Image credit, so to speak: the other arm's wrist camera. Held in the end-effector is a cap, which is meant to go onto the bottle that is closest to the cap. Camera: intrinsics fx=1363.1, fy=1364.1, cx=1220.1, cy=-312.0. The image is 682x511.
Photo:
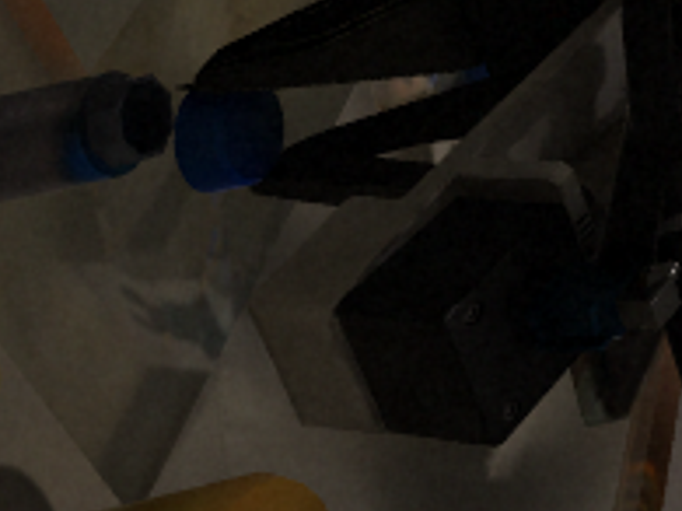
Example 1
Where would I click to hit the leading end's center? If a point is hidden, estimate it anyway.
x=210, y=136
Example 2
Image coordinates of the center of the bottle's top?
x=146, y=117
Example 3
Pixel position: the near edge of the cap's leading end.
x=173, y=145
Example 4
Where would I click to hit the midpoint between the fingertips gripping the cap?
x=235, y=123
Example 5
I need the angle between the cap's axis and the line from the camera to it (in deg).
59 degrees
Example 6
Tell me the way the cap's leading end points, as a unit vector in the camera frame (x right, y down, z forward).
[-0.98, 0.18, -0.12]
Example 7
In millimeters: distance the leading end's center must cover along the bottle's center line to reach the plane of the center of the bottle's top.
16.8 mm
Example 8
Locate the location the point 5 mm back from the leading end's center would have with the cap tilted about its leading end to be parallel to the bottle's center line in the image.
x=232, y=131
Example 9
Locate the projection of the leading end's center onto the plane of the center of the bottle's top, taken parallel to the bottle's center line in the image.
x=134, y=153
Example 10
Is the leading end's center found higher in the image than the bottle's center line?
No
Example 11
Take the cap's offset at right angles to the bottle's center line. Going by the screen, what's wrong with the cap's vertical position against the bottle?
It's low
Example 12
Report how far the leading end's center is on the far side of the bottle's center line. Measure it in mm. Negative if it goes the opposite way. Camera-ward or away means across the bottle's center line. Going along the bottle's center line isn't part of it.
-5.2
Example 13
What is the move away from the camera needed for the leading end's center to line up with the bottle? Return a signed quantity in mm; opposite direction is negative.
5.2
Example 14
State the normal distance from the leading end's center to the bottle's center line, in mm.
9.4 mm
